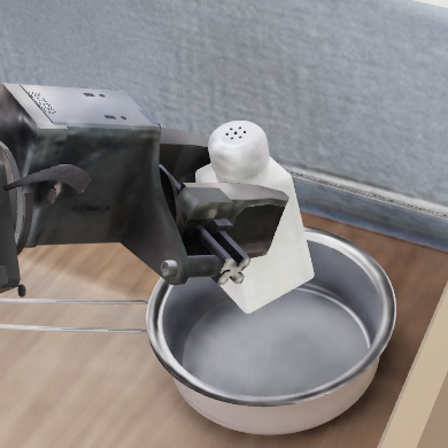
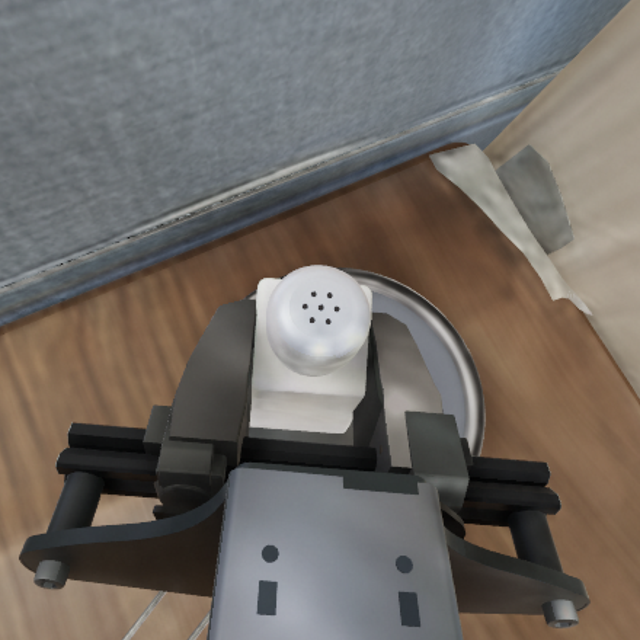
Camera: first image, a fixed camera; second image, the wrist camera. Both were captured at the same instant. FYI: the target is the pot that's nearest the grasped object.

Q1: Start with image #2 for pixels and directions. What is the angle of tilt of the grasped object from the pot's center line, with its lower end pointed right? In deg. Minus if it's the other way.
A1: +0.9
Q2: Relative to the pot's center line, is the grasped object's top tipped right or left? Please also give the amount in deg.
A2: left, 0.9°
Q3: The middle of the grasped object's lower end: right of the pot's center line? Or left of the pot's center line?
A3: left
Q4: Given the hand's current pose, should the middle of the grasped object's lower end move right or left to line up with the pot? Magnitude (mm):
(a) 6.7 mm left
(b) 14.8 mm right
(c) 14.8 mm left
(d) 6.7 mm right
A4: b
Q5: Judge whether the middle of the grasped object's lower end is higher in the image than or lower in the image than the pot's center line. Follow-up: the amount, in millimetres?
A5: higher, 5.8 mm
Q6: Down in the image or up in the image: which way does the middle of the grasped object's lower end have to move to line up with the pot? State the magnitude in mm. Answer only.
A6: down, 5.8 mm
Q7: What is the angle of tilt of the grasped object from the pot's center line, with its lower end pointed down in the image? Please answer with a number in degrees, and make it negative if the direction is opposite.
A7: -2.7
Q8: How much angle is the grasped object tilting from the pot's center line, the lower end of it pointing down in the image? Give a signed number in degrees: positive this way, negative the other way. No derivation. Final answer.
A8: -2.7
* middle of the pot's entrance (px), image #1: [270, 306]
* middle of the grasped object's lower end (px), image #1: [259, 274]
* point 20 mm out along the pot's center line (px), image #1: [267, 271]
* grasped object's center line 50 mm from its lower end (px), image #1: [244, 182]
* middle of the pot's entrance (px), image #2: [340, 400]
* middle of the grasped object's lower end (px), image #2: [298, 380]
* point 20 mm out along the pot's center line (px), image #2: [350, 386]
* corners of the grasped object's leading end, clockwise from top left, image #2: [253, 329], [350, 337], [345, 434], [244, 426]
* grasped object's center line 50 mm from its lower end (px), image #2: [310, 340]
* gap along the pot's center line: 3.7 mm
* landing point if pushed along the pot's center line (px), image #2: [297, 383]
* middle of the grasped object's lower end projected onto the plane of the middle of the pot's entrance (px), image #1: [260, 280]
